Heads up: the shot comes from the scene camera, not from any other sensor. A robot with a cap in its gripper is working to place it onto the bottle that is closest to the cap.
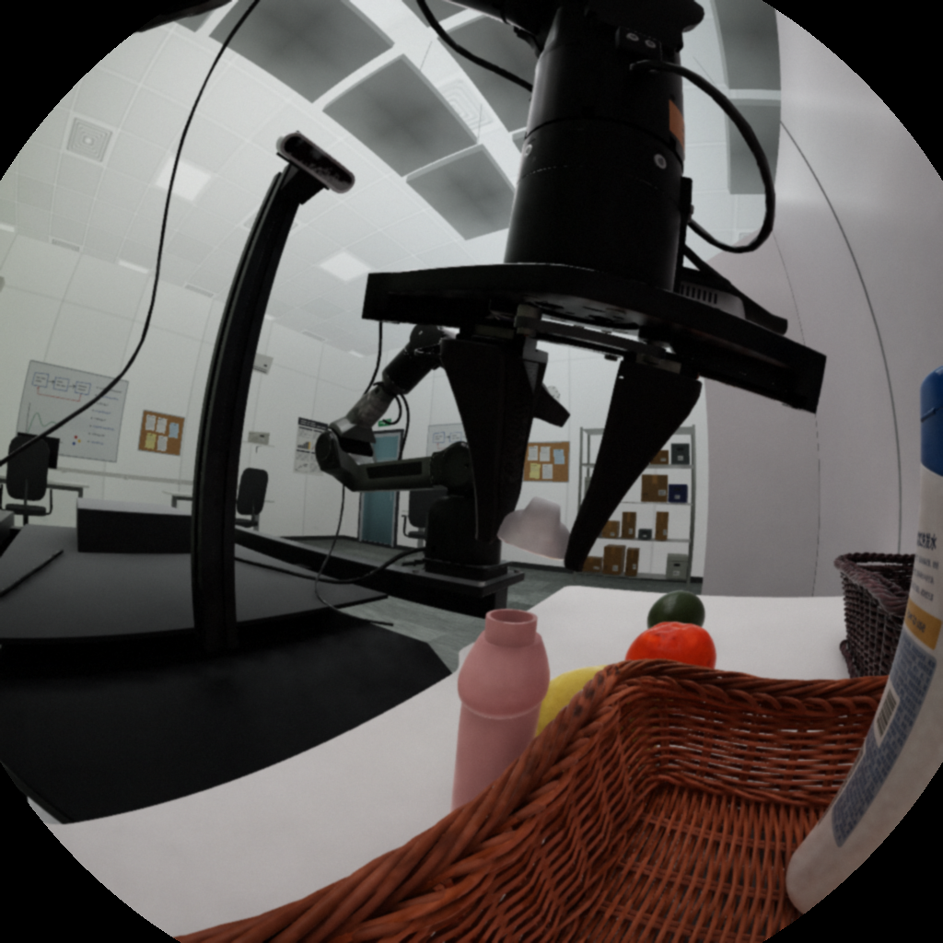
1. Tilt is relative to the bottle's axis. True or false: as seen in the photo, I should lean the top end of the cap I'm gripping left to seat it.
True

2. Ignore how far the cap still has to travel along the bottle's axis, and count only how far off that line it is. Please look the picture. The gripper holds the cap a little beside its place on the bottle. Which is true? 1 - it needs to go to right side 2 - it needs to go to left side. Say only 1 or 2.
2

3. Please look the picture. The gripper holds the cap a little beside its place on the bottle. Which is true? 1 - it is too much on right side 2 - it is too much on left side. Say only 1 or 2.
1

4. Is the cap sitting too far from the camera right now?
Yes

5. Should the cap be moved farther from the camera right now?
No
